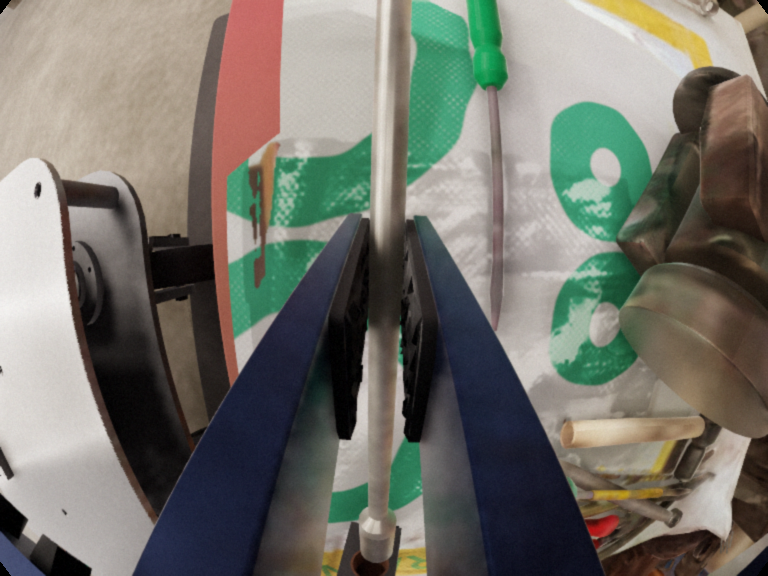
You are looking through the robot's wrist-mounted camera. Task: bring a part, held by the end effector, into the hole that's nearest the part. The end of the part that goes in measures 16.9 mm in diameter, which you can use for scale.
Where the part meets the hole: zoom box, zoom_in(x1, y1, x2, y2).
zoom_in(320, 466, 430, 576)
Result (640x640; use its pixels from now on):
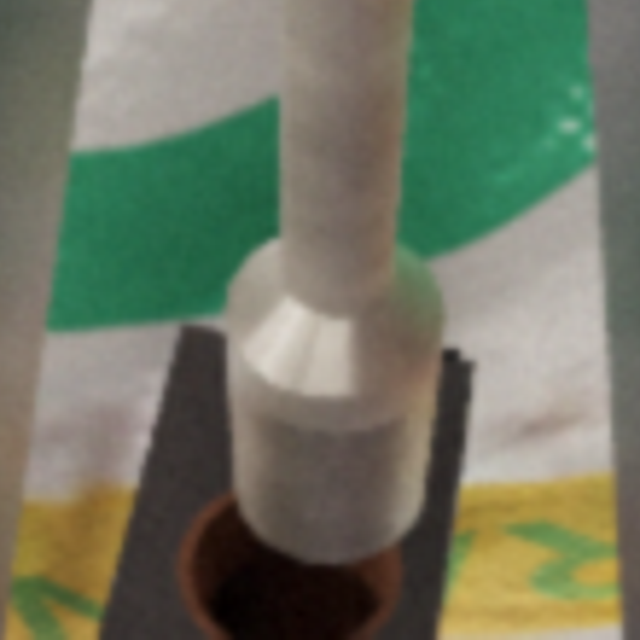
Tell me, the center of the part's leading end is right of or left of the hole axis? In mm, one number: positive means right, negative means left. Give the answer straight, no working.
4
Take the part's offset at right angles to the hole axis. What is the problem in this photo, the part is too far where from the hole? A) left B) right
B
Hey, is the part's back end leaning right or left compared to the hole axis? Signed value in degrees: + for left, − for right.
-1
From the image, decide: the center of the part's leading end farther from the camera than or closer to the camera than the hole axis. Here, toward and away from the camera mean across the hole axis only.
closer
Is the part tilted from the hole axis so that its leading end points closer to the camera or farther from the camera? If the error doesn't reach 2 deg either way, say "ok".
ok
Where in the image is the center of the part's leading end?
(329, 487)
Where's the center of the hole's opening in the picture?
(289, 568)
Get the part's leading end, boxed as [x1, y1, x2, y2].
[235, 410, 423, 566]
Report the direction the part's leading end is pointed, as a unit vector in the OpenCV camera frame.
[-0.03, 0.93, 0.36]
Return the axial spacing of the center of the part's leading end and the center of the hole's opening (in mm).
30 mm
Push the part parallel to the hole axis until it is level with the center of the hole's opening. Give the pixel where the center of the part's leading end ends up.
(332, 593)
